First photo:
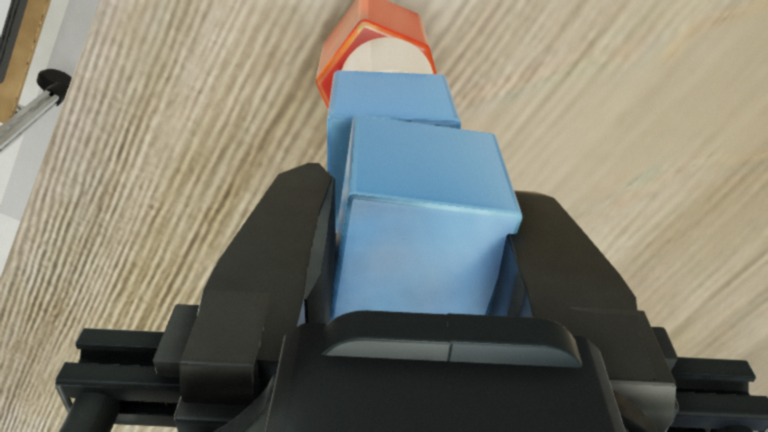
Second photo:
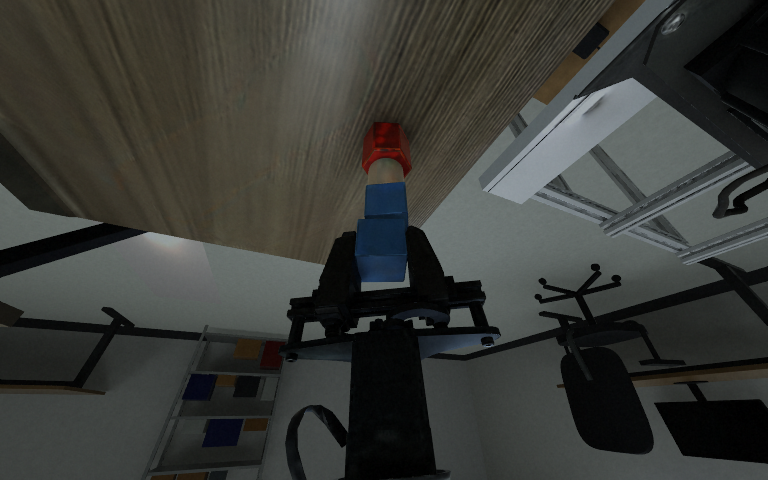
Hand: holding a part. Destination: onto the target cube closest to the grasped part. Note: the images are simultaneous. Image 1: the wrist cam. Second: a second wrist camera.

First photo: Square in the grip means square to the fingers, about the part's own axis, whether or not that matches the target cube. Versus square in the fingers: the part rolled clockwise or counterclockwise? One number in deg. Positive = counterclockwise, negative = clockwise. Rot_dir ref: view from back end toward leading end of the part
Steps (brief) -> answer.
Across its leading end, its midline runs from (344, 175) to (480, 193)
Square in the fingers, that would run from (343, 182) to (481, 186)
So it's rolled about 7° clockwise
Answer: -7

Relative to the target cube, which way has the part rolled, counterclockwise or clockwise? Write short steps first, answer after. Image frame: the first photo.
Across its leading end, its midline runs from (344, 175) to (480, 193)
Matched to the target cube, that would run from (343, 182) to (481, 187)
So it's rolled about 6° clockwise
Answer: clockwise

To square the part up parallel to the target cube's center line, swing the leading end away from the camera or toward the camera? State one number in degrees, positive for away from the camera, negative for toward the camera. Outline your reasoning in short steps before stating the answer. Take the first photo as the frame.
If it were straight, the part would be seen about 29° from end-on
It's seen about 33° from end-on
Its back end leans 33 - 29 = 4° away from the camera, so its leading end points toward the camera
Answer: +4

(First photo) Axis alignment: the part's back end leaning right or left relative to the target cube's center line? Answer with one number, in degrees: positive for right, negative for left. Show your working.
Leading end at (412, 184)
20 mm back along its center line: (418, 241)
If it were straight, that would be at (419, 236)
The difference has a component of 2.1 px left
At about 5.3 px/mm, that's 2.1 / 5.3 = 0.4 mm
Its back end leans asin(0.4 / 20) = 1° that way, so its leading end points right
Answer: -1
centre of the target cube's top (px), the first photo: (391, 179)
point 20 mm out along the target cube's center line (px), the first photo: (394, 228)
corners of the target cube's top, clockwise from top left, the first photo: (326, 115), (463, 119), (448, 236), (326, 232)
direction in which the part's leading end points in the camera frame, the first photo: [-0.01, -0.59, 0.81]
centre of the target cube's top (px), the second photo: (387, 228)
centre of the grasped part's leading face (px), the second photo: (381, 233)
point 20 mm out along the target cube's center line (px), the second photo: (388, 252)
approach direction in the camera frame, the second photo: [-0.01, -0.81, 0.59]
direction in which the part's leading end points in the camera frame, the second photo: [-0.01, -0.77, 0.64]
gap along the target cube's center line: 3.7 mm
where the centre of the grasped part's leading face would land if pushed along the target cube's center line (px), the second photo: (381, 229)
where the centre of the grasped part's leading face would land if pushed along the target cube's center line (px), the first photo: (411, 176)

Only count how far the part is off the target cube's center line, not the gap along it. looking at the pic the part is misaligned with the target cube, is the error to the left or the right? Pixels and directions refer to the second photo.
to the left

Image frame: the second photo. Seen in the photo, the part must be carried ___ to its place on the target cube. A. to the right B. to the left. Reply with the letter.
A
